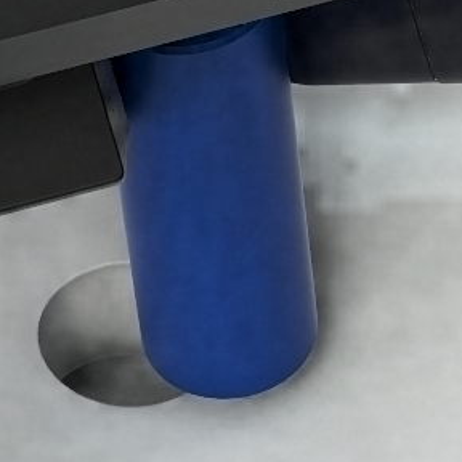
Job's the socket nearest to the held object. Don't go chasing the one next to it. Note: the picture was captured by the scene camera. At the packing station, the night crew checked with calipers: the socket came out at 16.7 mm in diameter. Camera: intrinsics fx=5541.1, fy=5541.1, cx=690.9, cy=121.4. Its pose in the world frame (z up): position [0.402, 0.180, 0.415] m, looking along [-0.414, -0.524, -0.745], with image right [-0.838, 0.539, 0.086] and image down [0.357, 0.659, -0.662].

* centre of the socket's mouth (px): (131, 332)
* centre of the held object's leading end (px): (230, 331)
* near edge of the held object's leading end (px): (228, 402)
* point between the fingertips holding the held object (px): (167, 64)
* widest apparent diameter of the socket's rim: 185 px
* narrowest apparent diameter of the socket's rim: 142 px
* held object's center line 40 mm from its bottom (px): (192, 47)
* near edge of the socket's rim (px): (129, 405)
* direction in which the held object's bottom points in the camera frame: [0.02, 0.64, 0.77]
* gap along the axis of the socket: 1.9 mm
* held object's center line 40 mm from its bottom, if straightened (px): (241, 36)
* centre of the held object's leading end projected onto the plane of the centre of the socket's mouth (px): (229, 344)
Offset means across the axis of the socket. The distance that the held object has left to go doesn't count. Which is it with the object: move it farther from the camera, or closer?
Move it farther from the camera, 1.1 mm.
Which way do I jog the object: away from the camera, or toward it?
away
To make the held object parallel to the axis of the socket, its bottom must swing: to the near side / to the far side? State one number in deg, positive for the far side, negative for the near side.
-2
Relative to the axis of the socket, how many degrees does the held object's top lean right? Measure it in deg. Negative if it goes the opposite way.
-6
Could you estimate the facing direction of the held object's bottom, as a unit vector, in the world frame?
[-0.11, 0.02, -0.99]
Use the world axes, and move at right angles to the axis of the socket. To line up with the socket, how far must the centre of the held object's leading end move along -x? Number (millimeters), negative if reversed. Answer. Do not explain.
-7.1
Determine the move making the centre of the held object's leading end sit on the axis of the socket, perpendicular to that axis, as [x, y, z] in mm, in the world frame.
[7.1, -5.5, 0.0]
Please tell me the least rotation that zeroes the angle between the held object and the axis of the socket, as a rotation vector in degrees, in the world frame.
[-1, -6, 0]
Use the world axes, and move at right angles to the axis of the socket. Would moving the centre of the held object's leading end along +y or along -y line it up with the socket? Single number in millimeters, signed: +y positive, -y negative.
-5.5
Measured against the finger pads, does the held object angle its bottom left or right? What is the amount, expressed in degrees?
right, 1°
